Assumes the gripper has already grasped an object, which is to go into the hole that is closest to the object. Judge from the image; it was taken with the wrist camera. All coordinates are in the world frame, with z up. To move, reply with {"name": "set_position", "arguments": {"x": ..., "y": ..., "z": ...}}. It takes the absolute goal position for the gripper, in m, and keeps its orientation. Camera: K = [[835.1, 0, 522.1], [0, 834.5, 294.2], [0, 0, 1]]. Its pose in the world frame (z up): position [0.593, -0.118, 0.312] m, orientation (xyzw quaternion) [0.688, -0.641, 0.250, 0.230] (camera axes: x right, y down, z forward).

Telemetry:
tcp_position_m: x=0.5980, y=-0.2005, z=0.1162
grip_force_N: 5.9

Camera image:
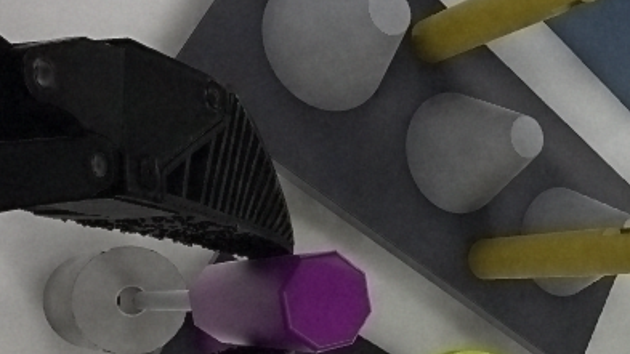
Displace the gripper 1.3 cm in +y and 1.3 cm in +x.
{"name": "set_position", "arguments": {"x": 0.6110, "y": -0.1875, "z": 0.1162}}
